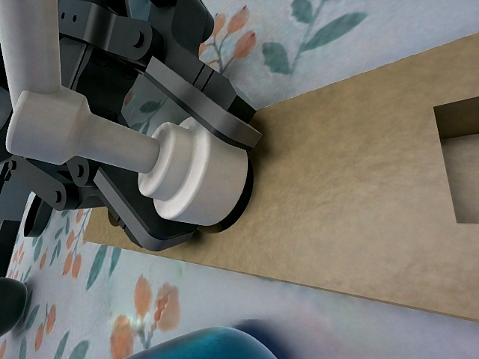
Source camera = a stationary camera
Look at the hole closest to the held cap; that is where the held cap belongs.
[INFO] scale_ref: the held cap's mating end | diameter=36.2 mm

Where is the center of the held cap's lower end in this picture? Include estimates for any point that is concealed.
(215, 178)

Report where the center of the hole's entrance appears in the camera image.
(214, 186)

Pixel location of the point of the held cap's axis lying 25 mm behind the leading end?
(150, 156)

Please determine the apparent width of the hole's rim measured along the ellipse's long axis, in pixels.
94

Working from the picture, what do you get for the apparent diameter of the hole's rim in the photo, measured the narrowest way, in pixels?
65

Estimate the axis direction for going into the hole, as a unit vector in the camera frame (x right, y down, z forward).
[0.59, 0.27, 0.76]

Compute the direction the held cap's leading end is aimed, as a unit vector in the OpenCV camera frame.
[0.72, 0.26, 0.65]

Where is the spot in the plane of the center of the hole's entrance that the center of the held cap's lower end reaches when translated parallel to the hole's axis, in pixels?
(220, 180)

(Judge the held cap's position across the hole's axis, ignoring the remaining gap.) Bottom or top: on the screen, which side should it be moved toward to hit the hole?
bottom

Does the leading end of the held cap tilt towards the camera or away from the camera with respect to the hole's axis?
Towards

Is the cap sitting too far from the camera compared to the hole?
No

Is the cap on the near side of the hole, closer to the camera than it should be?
Yes
